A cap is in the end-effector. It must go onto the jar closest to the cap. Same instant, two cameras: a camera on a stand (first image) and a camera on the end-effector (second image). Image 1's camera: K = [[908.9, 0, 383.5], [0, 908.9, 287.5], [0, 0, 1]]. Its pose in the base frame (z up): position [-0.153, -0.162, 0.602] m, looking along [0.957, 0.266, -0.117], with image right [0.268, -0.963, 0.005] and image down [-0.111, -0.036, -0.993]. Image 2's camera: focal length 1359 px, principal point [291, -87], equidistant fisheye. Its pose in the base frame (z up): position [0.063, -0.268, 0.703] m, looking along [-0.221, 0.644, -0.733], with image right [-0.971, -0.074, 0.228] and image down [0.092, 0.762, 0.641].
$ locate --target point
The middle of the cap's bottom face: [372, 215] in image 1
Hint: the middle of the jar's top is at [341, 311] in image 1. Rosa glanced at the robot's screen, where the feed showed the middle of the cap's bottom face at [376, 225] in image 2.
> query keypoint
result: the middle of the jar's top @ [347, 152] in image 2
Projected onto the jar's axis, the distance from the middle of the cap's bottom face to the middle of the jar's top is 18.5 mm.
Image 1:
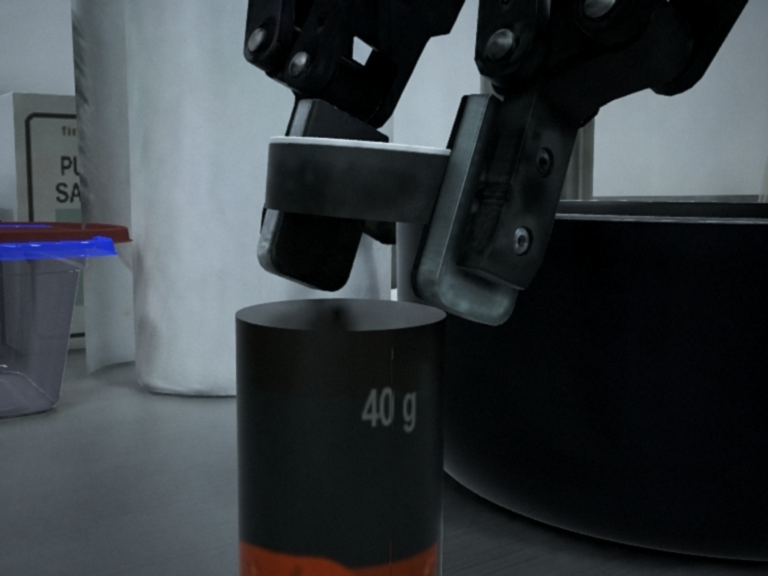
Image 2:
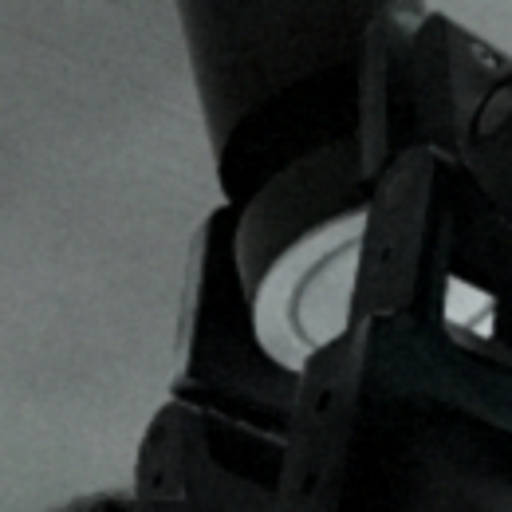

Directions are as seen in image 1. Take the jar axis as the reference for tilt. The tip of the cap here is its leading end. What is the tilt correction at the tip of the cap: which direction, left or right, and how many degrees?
Right, 4°
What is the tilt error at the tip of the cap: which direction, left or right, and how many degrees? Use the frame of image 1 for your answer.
Left, 4°
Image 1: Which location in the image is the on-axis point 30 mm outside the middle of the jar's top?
[341, 154]
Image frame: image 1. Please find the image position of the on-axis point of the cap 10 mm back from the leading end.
[376, 163]
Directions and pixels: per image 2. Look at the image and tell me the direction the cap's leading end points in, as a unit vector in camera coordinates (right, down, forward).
[-0.21, -0.59, 0.78]
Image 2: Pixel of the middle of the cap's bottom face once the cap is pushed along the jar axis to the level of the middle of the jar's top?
[343, 129]
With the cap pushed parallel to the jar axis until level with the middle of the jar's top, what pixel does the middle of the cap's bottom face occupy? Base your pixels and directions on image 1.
[371, 312]
